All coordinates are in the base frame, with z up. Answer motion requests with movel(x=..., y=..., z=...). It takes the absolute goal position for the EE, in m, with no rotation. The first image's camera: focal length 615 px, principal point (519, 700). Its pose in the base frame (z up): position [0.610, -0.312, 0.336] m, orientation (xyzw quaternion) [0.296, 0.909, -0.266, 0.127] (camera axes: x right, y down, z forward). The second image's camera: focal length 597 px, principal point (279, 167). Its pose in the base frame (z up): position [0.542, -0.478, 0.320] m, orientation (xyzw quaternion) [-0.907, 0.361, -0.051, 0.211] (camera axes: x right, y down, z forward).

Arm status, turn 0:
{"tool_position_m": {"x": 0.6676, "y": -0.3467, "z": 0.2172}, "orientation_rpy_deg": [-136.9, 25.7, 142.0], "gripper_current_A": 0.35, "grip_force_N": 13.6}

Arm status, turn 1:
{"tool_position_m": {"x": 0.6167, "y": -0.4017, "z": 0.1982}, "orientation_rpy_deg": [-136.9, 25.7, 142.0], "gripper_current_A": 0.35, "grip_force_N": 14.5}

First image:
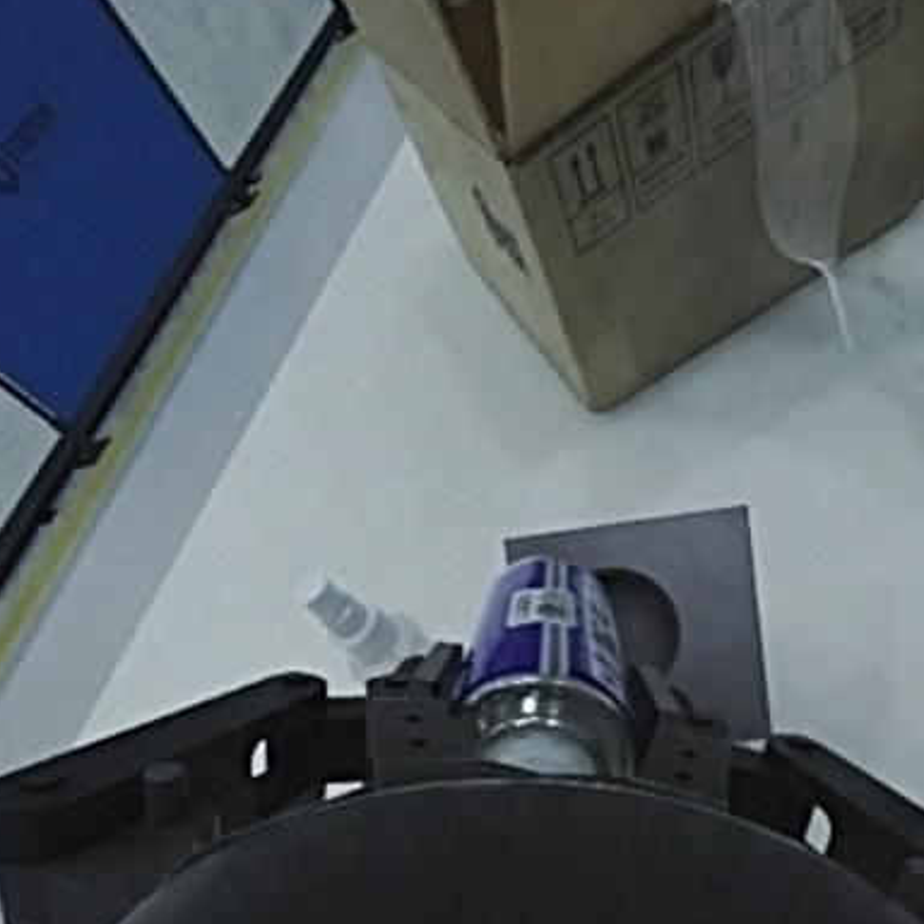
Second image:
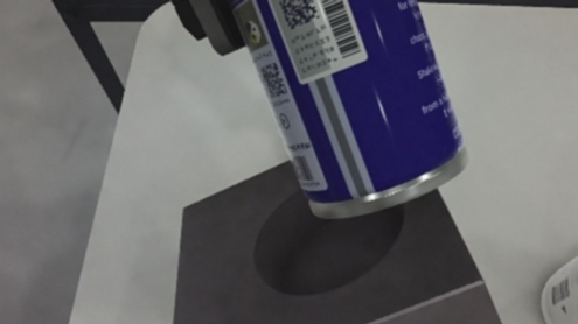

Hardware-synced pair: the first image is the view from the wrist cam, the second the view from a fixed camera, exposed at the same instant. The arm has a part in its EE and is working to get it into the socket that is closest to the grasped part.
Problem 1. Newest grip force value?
14.5 N
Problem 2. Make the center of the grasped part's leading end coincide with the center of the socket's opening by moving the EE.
movel(x=0.6009, y=-0.3937, z=0.1765)
